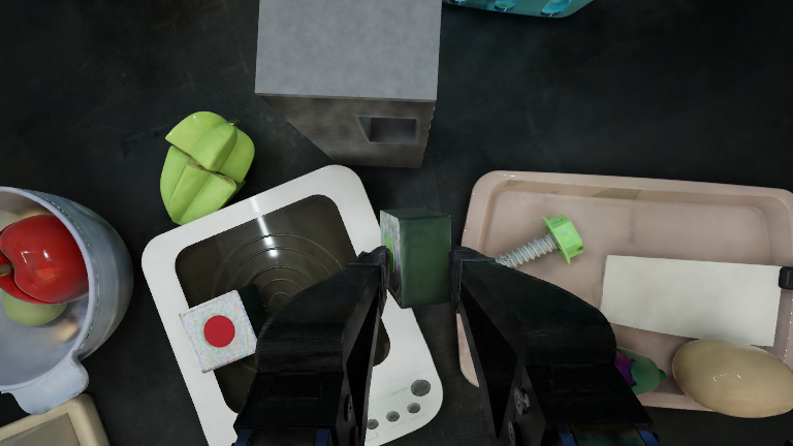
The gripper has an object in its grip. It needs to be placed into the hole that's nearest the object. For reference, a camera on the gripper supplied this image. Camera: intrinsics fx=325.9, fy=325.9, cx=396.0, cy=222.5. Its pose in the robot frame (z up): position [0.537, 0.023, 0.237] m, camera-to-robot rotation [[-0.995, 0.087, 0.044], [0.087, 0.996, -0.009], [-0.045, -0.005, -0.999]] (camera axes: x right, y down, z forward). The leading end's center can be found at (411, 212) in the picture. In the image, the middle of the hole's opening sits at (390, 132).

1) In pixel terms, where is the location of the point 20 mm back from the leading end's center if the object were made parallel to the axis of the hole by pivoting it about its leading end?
(409, 256)

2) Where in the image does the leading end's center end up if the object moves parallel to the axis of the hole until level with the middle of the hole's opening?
(415, 133)

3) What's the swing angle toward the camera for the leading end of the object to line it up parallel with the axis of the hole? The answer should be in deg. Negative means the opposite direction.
-9

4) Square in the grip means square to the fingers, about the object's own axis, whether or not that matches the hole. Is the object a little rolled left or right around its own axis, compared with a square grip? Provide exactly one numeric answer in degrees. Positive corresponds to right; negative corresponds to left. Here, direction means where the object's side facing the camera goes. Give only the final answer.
15

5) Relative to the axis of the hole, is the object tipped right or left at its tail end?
Right

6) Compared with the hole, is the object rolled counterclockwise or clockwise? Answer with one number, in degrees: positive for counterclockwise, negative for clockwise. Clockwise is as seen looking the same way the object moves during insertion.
-16

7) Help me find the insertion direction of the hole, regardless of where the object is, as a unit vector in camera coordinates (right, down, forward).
[0.05, -1.00, 0.00]

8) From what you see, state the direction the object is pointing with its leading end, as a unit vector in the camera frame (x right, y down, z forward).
[-0.03, -0.99, -0.15]

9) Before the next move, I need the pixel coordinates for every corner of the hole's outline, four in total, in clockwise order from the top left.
(357, 116), (417, 119), (415, 143), (369, 141)

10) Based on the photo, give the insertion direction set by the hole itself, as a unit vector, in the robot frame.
[-0.14, -0.99, 0.00]

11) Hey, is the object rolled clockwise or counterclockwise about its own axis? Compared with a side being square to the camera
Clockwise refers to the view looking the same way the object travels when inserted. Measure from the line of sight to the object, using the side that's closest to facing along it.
Clockwise

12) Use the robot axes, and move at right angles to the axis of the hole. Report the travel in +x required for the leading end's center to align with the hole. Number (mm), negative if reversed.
11

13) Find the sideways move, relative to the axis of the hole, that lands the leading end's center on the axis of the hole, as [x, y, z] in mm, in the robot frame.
[11.5, -1.6, 0.2]
